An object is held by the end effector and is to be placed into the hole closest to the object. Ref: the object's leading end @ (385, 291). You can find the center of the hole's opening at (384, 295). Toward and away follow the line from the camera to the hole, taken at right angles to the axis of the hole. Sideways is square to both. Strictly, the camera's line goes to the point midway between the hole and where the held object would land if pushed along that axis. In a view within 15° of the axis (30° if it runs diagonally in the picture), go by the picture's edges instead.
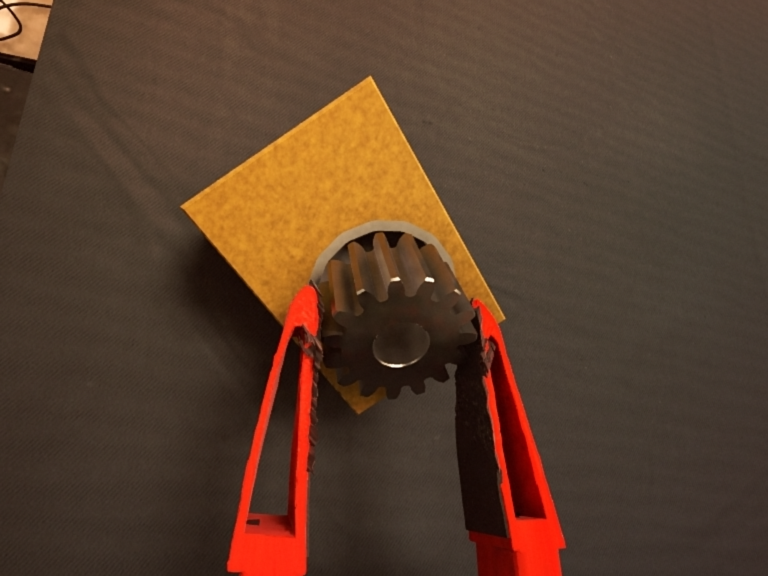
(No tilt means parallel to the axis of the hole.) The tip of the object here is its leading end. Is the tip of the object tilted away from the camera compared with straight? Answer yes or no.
no

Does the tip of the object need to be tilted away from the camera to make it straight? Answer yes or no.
yes

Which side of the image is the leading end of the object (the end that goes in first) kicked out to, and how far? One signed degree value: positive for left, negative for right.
-7°

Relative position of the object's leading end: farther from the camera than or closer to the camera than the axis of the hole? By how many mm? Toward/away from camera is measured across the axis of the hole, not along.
3.7 mm closer

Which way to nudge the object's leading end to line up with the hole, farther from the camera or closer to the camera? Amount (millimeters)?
3.7 mm farther

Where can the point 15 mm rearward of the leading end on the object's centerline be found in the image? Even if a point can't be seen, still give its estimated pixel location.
(394, 320)

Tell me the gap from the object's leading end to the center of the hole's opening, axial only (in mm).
6.6

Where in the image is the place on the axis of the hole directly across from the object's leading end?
(388, 302)

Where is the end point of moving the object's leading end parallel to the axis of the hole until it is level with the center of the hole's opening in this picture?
(382, 284)

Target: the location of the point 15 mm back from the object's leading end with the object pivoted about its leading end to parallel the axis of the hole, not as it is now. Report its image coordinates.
(396, 311)
